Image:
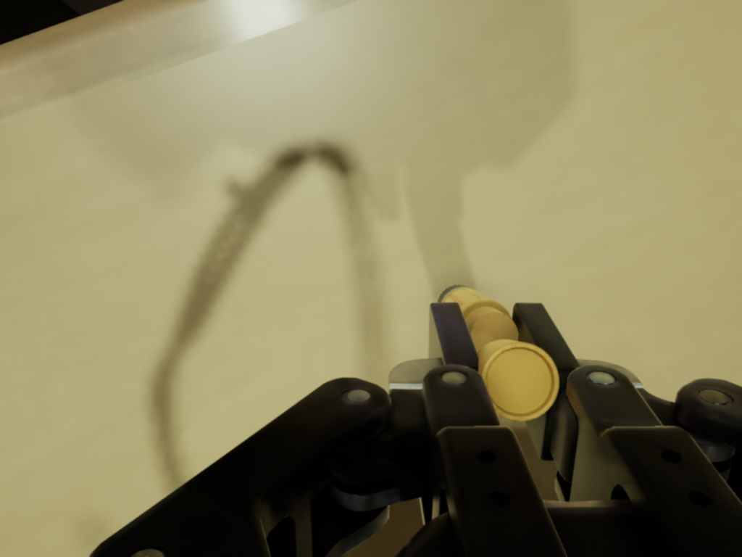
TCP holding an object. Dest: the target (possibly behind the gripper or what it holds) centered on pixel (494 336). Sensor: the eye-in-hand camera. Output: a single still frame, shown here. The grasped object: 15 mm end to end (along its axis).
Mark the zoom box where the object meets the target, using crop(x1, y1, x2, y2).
crop(410, 280, 590, 460)
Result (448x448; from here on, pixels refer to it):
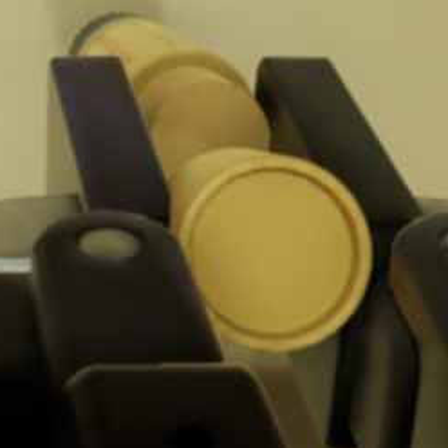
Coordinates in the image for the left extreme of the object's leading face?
[146, 236]
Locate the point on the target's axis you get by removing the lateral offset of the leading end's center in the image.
[246, 170]
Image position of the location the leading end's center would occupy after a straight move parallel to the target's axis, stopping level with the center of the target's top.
[199, 198]
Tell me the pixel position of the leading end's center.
[234, 236]
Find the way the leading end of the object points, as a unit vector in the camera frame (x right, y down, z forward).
[-0.01, 0.05, 1.00]
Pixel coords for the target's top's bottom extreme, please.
[209, 199]
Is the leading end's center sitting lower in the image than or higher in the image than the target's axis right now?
lower
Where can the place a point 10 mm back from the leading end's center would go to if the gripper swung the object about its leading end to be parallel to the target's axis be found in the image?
[259, 262]
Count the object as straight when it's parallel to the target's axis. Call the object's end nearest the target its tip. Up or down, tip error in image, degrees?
Down 7°
